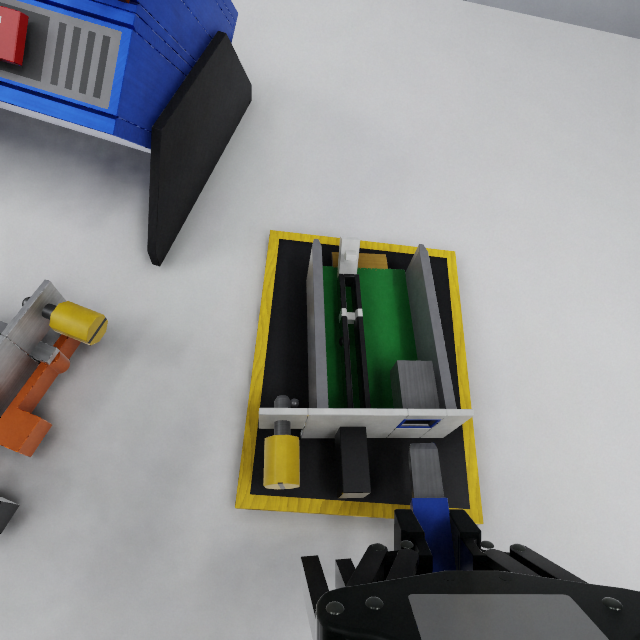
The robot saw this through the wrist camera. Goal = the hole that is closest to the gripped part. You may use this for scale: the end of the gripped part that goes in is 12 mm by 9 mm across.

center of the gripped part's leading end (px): (421, 445)
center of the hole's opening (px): (418, 423)
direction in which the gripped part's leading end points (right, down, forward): [0.01, -0.83, 0.55]
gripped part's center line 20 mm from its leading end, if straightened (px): (428, 493)
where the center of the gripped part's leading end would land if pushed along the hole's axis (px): (418, 424)
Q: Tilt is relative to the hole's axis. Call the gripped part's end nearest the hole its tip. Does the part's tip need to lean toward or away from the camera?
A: It needs to lean toward the camera.
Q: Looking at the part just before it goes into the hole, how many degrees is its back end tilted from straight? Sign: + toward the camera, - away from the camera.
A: +5°
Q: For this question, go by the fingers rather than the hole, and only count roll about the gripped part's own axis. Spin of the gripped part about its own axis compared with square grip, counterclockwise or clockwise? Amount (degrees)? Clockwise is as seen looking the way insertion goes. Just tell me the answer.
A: 6° counterclockwise
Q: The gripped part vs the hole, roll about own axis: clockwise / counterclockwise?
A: counterclockwise
